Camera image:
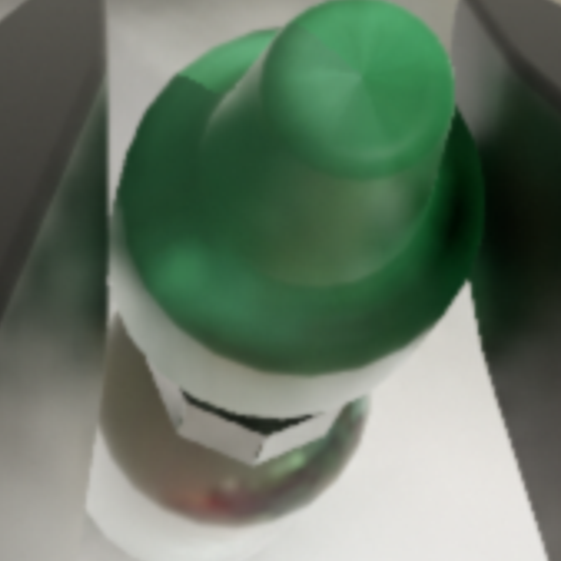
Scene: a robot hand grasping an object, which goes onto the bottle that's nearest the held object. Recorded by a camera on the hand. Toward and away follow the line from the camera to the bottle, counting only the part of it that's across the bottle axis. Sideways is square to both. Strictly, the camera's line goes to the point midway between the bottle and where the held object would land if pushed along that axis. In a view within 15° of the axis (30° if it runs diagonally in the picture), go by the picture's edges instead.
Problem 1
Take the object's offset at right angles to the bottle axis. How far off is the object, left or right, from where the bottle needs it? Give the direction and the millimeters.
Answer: 1 mm left
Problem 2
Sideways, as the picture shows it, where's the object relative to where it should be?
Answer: Too far left
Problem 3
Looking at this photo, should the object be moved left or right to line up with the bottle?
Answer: It should be moved right.
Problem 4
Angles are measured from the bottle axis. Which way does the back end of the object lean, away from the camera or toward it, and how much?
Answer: Toward the camera, 1.6 degrees.
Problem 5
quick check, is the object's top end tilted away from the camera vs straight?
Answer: no
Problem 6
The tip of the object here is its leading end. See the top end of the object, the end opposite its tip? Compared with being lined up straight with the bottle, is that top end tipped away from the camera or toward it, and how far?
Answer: Toward the camera, 1.6 degrees.
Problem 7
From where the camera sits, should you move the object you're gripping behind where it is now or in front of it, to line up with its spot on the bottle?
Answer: Behind
